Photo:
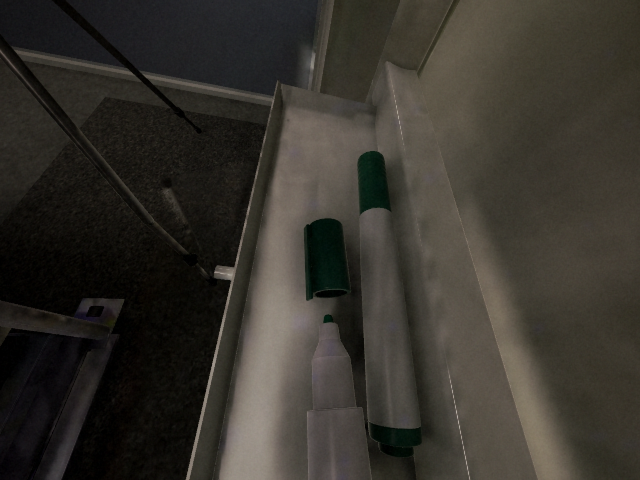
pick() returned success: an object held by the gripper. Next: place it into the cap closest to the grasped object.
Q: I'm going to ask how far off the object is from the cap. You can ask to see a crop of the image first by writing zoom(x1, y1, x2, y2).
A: zoom(230, 250, 410, 430)
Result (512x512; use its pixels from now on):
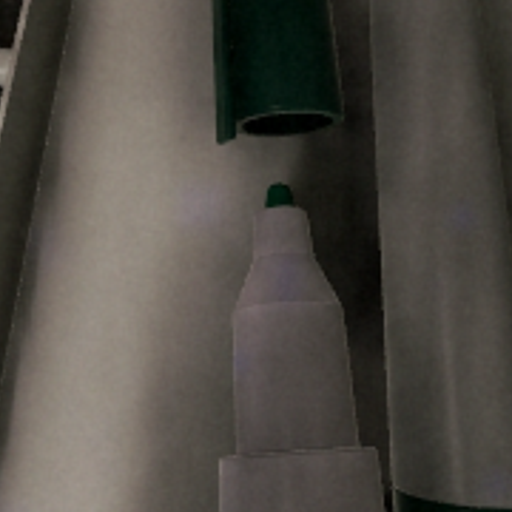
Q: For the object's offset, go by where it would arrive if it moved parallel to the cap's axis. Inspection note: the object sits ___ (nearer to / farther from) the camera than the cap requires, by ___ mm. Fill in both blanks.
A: Nearer to, 4.1 mm
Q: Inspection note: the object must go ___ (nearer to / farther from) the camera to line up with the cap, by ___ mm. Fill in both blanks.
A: Farther from, 4.1 mm
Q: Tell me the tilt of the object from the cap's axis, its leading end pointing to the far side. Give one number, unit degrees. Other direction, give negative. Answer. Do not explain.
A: 11
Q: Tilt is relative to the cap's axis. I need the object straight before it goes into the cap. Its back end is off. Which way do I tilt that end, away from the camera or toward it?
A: Away from the camera.
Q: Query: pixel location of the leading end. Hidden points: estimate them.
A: x=278, y=184
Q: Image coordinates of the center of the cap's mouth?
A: x=287, y=124
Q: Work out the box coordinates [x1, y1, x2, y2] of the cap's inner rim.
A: [242, 112, 333, 135]
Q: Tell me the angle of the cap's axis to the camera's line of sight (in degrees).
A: 77
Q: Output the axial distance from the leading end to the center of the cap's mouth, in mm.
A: 9.2
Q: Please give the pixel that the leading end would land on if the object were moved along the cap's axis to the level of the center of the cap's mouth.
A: x=273, y=119
